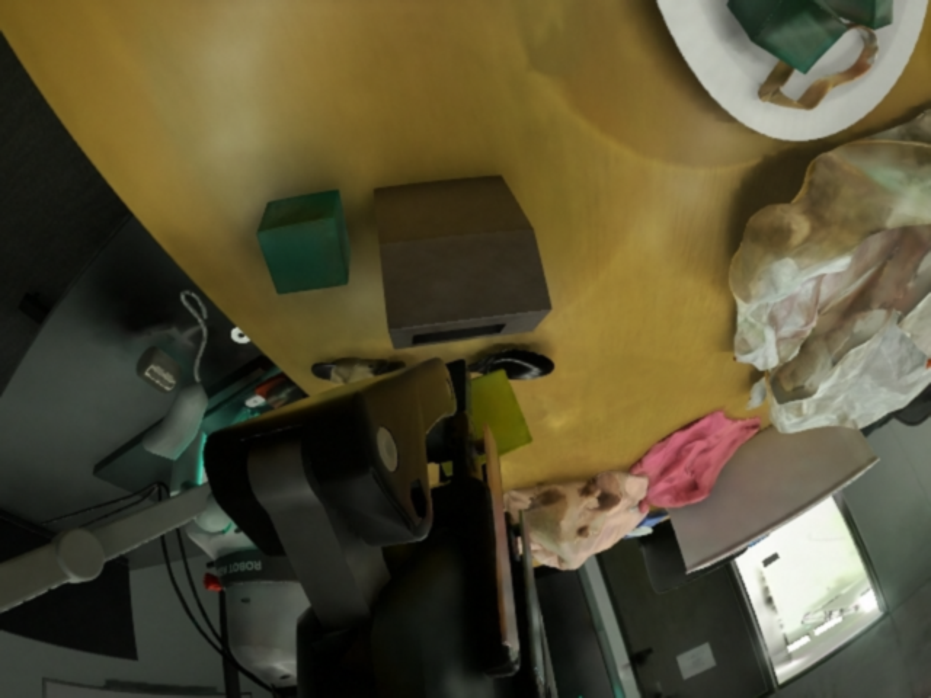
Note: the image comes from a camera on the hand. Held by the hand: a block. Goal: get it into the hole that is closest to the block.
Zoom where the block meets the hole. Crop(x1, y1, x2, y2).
crop(370, 260, 550, 440)
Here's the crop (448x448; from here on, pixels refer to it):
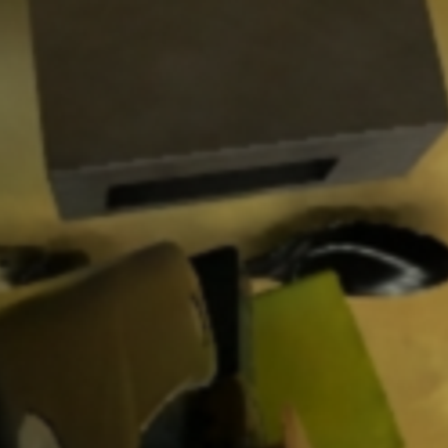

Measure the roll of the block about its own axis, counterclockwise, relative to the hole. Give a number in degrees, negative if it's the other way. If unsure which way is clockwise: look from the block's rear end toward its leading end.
10

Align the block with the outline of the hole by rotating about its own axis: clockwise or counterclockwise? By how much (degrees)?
10° clockwise

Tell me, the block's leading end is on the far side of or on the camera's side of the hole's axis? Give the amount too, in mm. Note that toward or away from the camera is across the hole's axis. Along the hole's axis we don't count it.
Can't tell exactly from this view: probably between 9.0 mm to the camera's side and 1.0 mm to the far side. A closer look or another angle would help.

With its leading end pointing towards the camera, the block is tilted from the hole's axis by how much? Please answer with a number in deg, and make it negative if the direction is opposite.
0

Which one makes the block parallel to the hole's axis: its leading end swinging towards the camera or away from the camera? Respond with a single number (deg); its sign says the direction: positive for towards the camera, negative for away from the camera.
0

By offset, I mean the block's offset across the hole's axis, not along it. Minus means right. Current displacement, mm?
2.0 mm
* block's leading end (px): (226, 307)
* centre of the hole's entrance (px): (220, 183)
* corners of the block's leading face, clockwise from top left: (115, 344), (330, 261), (330, 272), (130, 349)
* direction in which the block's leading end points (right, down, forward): [-0.35, -0.91, 0.19]
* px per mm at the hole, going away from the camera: 1.6
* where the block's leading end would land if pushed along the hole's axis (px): (206, 180)
